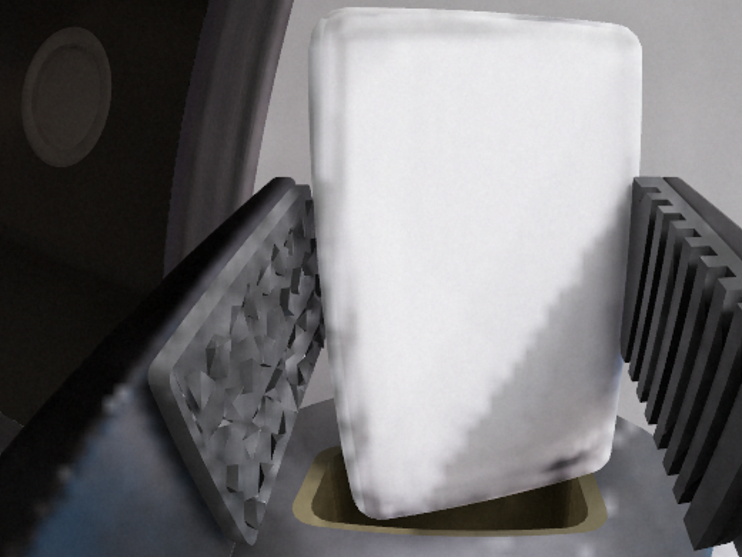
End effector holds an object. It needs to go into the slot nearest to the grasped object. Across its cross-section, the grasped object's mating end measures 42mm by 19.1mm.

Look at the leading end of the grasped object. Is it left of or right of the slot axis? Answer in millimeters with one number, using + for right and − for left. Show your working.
Leading end at (478, 473), slot at (449, 489)
Gap along the axis ≈ 3.5 mm
Pushed straight in, it lands at (478, 489)
Its miss has a component of 29.3 px right
Scale that way ≈ 5.98 px/mm
Offset = 29.3 / 5.98 = 4.9 mm
=> 4.9

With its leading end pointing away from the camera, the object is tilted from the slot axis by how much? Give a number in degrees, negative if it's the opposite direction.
6

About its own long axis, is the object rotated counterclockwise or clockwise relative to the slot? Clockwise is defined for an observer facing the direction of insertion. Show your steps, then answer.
Across its leading end, its midline runs from (359, 494) to (584, 445)
Matched to the slot, that would run from (359, 468) to (597, 468)
So it's rolled about 19° counterclockwise
=> counterclockwise

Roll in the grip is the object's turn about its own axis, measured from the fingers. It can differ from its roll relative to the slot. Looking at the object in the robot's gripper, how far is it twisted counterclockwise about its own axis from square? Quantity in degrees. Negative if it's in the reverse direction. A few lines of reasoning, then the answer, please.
Across its leading end, its midline runs from (359, 494) to (584, 445)
Square in the fingers, that would run from (359, 470) to (596, 466)
So it's rolled about 18° counterclockwise
=> 18
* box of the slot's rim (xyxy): [303, 448, 592, 525]
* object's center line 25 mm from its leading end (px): (478, 342)
